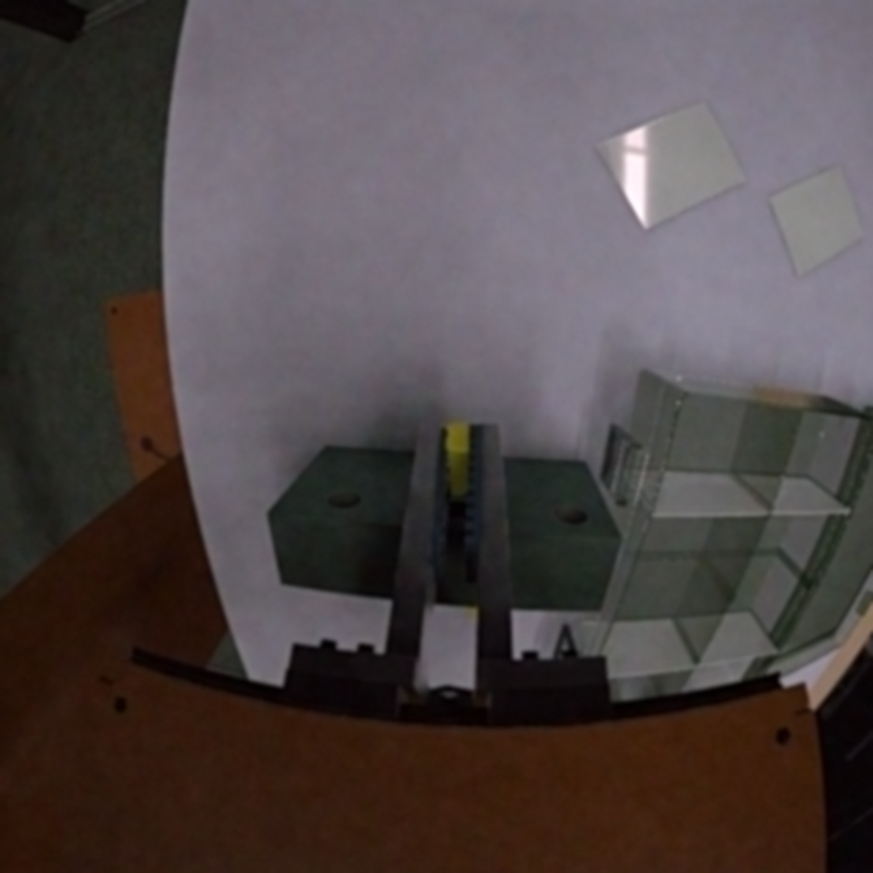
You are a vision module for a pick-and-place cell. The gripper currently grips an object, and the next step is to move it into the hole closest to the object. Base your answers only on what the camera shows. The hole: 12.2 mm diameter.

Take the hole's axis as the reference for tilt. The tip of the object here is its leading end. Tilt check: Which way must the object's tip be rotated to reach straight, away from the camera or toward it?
The tip must be rotated 24° toward the camera.
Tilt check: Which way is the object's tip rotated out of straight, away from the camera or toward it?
The tip is rotated 24° away from the camera.
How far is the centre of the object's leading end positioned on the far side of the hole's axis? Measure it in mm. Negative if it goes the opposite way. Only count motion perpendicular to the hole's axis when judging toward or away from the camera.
4
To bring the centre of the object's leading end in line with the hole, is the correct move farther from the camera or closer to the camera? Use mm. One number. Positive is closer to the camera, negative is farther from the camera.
4
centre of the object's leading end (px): (457, 487)
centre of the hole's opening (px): (456, 509)
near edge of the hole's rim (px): (456, 518)
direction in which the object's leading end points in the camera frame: [0.00, 0.71, 0.70]
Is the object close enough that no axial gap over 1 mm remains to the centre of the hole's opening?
no
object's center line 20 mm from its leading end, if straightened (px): (459, 431)
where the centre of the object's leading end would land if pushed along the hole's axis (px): (456, 503)
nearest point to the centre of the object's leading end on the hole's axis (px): (457, 493)
